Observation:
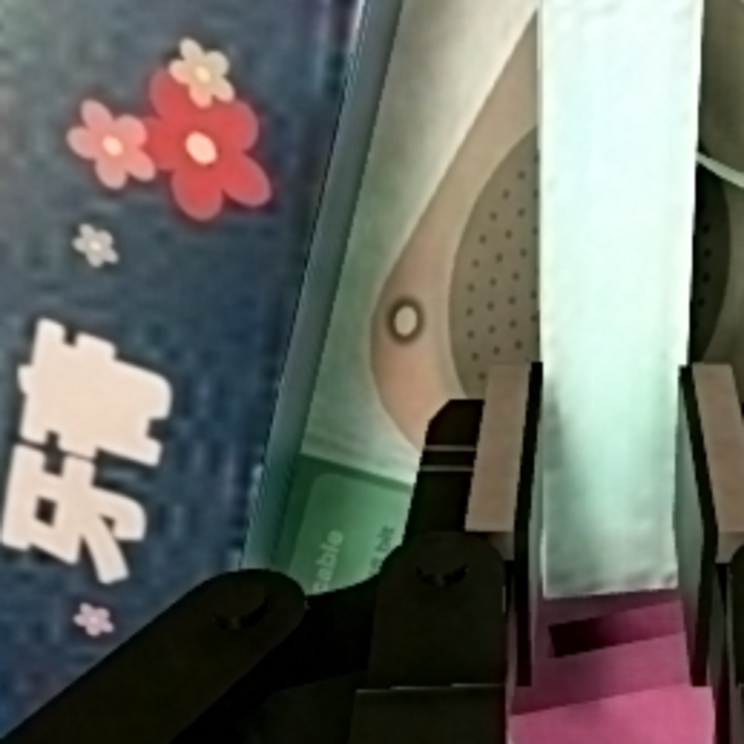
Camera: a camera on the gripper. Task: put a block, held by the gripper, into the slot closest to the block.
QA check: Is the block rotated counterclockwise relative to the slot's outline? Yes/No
Yes

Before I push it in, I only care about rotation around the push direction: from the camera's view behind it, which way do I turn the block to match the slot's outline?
Clockwise

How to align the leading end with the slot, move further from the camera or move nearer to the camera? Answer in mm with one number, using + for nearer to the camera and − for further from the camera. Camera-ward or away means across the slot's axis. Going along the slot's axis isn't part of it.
2.1

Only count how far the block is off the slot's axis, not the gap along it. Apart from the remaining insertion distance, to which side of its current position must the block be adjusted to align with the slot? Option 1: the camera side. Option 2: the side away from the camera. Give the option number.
1

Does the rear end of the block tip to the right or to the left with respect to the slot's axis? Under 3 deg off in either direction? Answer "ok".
Right

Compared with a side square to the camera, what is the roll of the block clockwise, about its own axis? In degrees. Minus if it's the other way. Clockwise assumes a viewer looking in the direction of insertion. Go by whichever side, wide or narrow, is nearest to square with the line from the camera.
-7

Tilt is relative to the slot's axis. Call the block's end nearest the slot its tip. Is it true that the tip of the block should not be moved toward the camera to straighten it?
No

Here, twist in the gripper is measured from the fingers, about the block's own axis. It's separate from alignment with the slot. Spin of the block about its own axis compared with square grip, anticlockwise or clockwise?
Anticlockwise

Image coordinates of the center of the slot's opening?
[618, 628]

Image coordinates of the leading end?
[608, 583]

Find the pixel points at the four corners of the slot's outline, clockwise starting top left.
[548, 626], [686, 599], [692, 631], [547, 659]

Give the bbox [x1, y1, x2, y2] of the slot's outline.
[547, 599, 692, 659]

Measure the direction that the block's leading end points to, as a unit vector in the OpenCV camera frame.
[-0.02, 0.94, 0.33]

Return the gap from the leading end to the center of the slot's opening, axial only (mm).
5.9 mm

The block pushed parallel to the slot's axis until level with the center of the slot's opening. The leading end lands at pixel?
[616, 621]
